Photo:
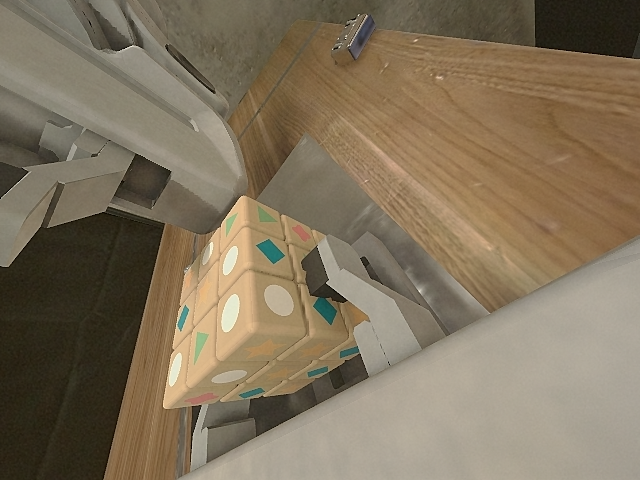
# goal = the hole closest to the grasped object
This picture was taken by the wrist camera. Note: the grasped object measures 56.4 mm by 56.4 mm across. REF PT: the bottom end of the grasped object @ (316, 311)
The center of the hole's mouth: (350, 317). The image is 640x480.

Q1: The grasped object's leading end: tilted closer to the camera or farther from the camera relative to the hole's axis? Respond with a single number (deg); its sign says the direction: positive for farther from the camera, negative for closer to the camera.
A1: -4
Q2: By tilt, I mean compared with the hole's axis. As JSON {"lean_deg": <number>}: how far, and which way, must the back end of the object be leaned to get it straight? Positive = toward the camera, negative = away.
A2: {"lean_deg": 4}
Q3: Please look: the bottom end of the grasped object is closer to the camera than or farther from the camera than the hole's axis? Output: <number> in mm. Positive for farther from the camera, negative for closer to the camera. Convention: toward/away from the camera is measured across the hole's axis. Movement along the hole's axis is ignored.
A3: -2.8
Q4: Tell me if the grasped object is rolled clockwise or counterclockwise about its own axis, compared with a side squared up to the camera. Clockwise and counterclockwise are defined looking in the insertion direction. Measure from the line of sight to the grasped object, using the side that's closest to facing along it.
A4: counterclockwise
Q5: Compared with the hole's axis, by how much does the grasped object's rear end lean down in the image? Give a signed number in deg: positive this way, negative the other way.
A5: 1
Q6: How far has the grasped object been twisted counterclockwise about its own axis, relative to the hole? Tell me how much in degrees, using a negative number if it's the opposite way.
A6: -3
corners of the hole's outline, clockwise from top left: (306, 303), (364, 254), (417, 339), (334, 390)
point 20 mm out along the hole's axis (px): (330, 313)
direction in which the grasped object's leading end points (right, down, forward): [0.71, 0.33, 0.63]
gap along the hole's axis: 34.7 mm
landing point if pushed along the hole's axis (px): (353, 319)
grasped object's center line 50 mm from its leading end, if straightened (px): (226, 292)
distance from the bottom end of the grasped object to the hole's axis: 2.9 mm
